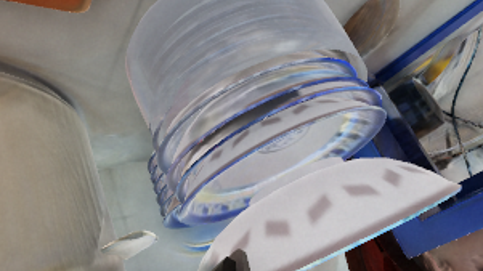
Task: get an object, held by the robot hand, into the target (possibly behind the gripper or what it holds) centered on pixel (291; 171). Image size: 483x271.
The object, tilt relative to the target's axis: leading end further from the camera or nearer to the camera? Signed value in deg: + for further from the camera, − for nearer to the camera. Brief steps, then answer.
If it were straight, the object would be seen about 80° from end-on
It's seen about 79° from end-on
Its rear end leans 80 - 79 = 1° nearer to the camera, so its leading end points further from the camera
Final answer: +1
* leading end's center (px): (296, 182)
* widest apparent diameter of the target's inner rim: 216 px
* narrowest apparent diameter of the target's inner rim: 50 px
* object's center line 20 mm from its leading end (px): (309, 208)
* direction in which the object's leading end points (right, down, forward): [-0.42, -0.85, 0.32]
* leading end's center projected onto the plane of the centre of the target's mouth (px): (286, 162)
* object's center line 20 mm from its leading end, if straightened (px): (309, 208)
